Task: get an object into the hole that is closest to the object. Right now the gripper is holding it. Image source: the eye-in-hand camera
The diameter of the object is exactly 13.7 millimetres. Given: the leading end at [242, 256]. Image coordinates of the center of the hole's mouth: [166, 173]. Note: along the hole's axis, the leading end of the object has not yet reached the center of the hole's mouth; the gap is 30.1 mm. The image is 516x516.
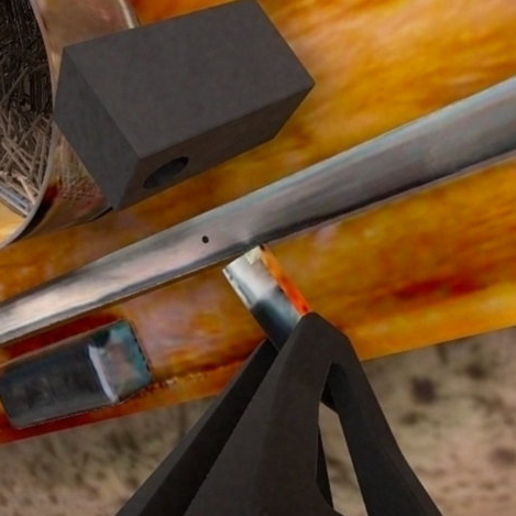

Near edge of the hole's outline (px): [160, 166]
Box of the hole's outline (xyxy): [142, 156, 188, 189]
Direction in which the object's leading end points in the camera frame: [-0.57, -0.82, 0.08]
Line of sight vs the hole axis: 73 degrees
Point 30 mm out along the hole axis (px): [229, 265]
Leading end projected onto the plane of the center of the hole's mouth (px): [178, 163]
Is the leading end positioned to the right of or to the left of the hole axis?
Right
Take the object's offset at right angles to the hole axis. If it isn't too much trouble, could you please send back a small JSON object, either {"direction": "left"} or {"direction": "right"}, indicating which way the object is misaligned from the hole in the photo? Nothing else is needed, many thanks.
{"direction": "right"}
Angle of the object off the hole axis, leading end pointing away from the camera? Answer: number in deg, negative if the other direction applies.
1
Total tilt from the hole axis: 1 degree
